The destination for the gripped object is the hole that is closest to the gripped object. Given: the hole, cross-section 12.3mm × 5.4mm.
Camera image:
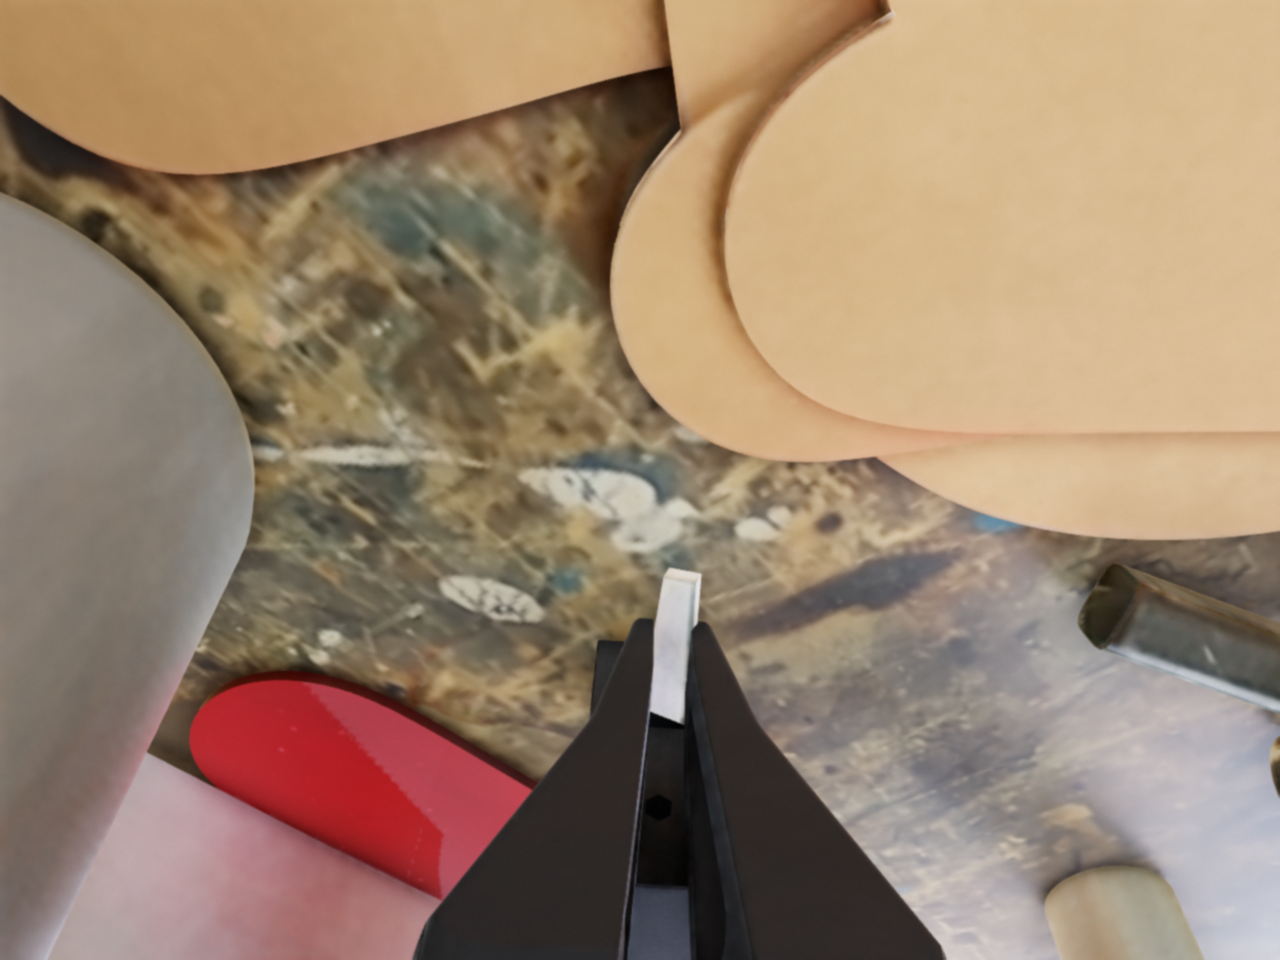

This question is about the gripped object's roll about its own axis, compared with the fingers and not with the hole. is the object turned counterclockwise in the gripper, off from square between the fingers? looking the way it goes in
no
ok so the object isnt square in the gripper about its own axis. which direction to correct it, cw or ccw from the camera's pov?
ccw
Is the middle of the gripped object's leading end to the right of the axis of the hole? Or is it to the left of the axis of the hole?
right
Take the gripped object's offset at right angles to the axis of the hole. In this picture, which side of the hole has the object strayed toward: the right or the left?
It has strayed toward the right.
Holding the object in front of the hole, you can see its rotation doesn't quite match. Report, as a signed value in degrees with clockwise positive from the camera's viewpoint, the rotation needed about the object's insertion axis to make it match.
-23 degrees
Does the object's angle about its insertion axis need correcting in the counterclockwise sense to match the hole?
Yes.
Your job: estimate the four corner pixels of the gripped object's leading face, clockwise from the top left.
(645, 698), (689, 716), (684, 726), (640, 707)
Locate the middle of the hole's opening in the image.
(661, 716)
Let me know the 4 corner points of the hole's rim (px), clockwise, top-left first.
(630, 704), (692, 707), (692, 729), (629, 726)
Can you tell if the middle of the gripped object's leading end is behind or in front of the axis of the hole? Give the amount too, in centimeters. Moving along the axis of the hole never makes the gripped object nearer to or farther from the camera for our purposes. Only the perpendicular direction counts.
in front, 0.2 cm
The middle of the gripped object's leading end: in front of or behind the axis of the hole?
in front
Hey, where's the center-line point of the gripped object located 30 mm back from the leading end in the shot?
(678, 604)
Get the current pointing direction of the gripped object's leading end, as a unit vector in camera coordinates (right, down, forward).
[-0.06, 0.78, 0.62]
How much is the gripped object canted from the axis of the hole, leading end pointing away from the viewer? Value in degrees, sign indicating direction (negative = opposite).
2
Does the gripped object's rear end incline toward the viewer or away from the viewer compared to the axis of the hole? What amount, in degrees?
toward, 2°
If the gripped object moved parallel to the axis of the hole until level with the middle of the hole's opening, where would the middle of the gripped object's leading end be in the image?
(663, 726)
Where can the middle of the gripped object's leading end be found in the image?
(664, 712)
